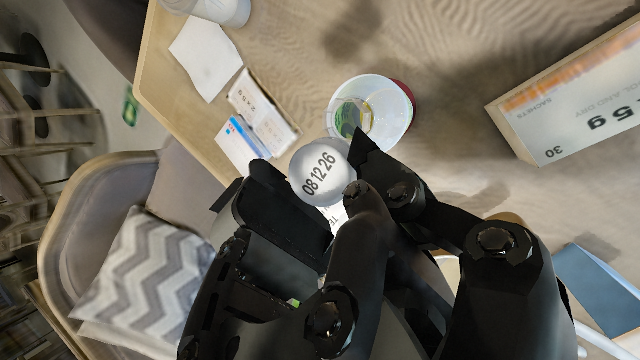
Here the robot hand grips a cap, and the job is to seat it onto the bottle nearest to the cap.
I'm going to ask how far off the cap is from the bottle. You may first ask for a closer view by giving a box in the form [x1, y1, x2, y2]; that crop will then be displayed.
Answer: [240, 70, 410, 240]
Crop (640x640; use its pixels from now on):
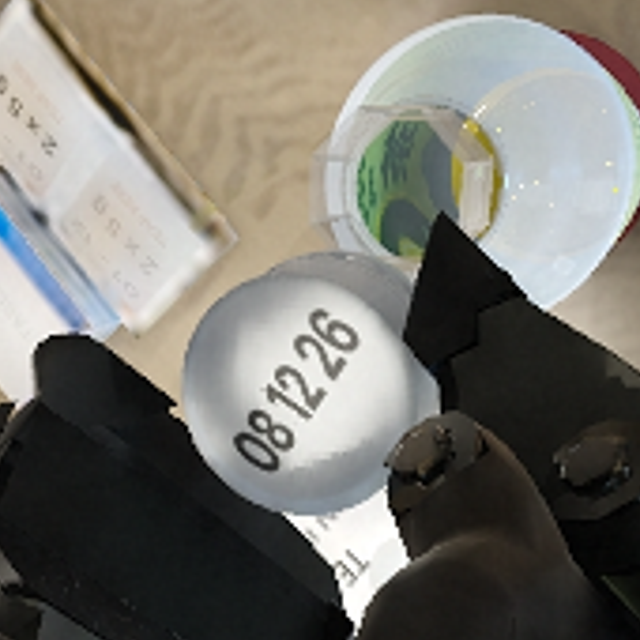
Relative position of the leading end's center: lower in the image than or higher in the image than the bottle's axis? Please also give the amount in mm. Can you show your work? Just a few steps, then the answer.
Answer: Leading end at (340, 363), bottle at (387, 194)
Gap along the axis ≈ 15.6 mm
Pushed straight on, it lands at (374, 341)
Its miss has a component of 130.8 px toward the bottom of the picture
Scale that way ≈ 6.56 px/mm
Offset = 130.8 / 6.56 = 19.9 mm
=> Lower, 19.9 mm
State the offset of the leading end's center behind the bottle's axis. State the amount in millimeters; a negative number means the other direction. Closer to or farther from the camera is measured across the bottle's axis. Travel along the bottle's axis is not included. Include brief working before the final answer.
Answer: Leading end at (340, 363), bottle at (387, 194)
Gap along the axis ≈ 15.6 mm
Pushed straight on, it lands at (374, 341)
Its miss has a component of 65.7 px away from the viewer
Scale that way ≈ 6.23 px/mm
Offset = 65.7 / 6.23 = 10.5 mm
=> 10.5
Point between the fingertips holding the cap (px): (339, 358)
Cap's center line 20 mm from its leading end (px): (291, 399)
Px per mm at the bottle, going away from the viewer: 6.5
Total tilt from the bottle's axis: 3 degrees
